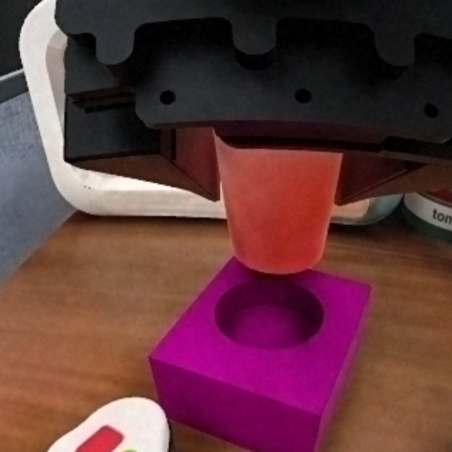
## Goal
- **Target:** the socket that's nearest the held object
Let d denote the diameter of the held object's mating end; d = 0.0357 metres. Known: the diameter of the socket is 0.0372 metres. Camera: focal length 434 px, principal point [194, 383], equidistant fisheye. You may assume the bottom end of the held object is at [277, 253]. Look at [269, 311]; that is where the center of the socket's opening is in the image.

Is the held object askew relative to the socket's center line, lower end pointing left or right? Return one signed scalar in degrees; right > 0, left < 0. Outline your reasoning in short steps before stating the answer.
Lower end at [277, 253]
30 mm back along its center line: [278, 177]
If it were straight, that would be at [277, 179]
The difference has a component of 0.9 px right
At about 2.99 px/mm, that's 0.9 / 2.99 = 0.3 mm
Its back end leans asin(0.3 / 30) = 1° that way, so its lower end points left
Final answer: -1
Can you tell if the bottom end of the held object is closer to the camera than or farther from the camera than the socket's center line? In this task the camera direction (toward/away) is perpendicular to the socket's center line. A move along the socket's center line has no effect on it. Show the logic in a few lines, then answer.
Lower end at [277, 253], socket at [269, 311]
Gap along the axis ≈ 7.0 mm
Pushed straight in, it lands at [277, 268]
Its miss has a component of 42.4 px farther from the camera
Scale that way ≈ 1.65 px/mm
Offset = 42.4 / 1.65 = 25.7 mm
Final answer: Farther
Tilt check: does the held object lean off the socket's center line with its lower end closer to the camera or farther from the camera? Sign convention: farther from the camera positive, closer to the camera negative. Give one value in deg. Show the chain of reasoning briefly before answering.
Lower end at [277, 253]
30 mm back along its center line: [278, 177]
If it were straight, that would be at [277, 179]
The difference has a component of 1.3 px farther from the camera
At about 1.08 px/mm, that's 1.3 / 1.08 = 1.2 mm
Its back end leans asin(1.2 / 30) = 2° that way, so its lower end points closer to the camera
Final answer: -2
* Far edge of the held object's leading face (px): [277, 233]
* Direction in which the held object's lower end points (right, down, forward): [0.09, 0.69, 0.72]
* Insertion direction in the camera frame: [0.10, 0.66, 0.75]
